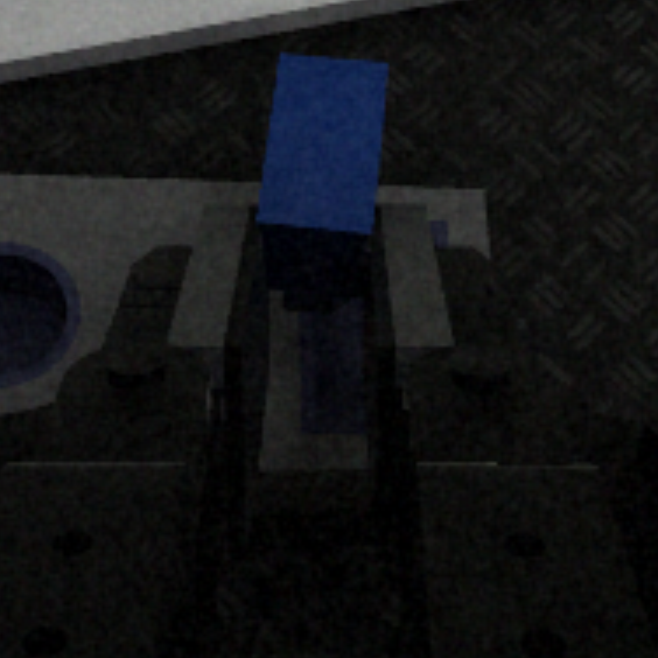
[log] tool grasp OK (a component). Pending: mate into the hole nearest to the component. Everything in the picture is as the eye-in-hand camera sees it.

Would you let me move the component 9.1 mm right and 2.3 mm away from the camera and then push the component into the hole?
Not yet. Tilt the component's back end 4° right and 4° away from the camera, pivoting on its bottom. Roll it 7° counterclockwise, as seen from its back end. Then make that move, and slide it straight in.
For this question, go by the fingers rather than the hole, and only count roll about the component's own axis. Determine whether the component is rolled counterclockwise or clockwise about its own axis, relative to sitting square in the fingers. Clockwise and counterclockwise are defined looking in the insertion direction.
clockwise
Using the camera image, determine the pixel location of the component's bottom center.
(322, 250)
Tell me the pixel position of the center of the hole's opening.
(377, 322)
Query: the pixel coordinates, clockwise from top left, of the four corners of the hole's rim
(310, 233), (435, 237), (448, 416), (314, 414)
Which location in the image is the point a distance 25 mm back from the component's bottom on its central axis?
(323, 150)
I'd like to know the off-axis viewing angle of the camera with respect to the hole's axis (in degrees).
27°
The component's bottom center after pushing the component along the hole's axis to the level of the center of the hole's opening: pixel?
(308, 320)
